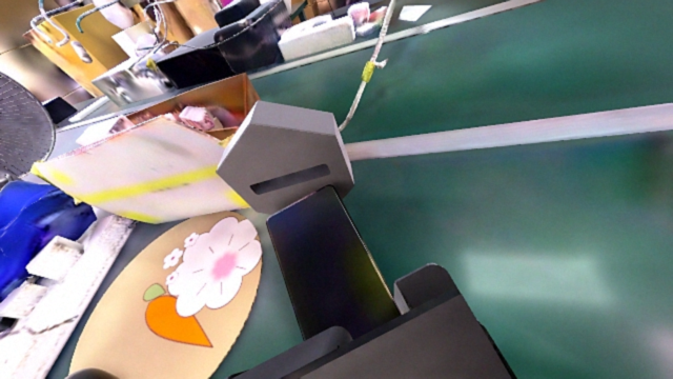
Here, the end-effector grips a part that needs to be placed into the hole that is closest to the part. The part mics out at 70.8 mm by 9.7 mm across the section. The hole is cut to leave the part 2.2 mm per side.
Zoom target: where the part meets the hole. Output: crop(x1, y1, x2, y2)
crop(130, 139, 370, 379)
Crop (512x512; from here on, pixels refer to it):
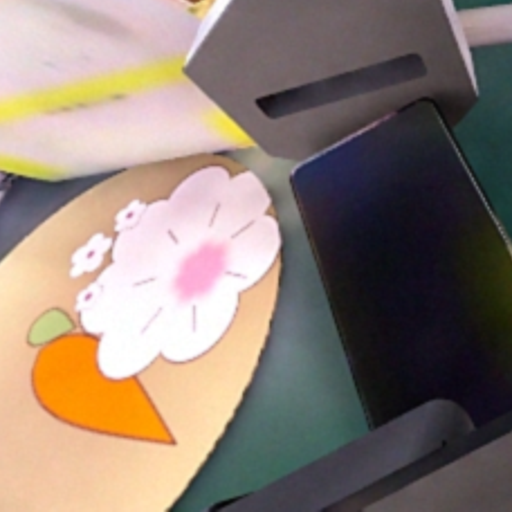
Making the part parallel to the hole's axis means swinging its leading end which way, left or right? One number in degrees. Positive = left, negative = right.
-22
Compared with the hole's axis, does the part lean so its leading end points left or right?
Left
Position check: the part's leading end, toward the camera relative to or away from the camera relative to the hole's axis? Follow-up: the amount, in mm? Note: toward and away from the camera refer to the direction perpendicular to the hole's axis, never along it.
16.0 mm away
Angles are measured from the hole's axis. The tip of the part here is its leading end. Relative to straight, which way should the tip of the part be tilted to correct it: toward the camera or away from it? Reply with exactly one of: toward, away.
away
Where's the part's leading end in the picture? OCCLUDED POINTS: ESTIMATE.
[361, 134]
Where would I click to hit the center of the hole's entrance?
[340, 87]
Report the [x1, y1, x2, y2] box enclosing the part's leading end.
[288, 93, 430, 173]
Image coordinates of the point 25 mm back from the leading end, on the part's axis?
[381, 182]
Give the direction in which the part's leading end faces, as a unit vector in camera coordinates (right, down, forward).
[-0.42, -0.78, 0.47]
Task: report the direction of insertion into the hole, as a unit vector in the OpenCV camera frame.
[-0.08, -0.74, 0.67]
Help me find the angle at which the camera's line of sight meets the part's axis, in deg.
61
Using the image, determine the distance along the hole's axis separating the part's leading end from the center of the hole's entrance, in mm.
11.7
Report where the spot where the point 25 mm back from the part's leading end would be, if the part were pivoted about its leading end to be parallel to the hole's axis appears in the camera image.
[359, 182]
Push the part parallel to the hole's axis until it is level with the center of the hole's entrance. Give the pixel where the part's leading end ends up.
[361, 113]
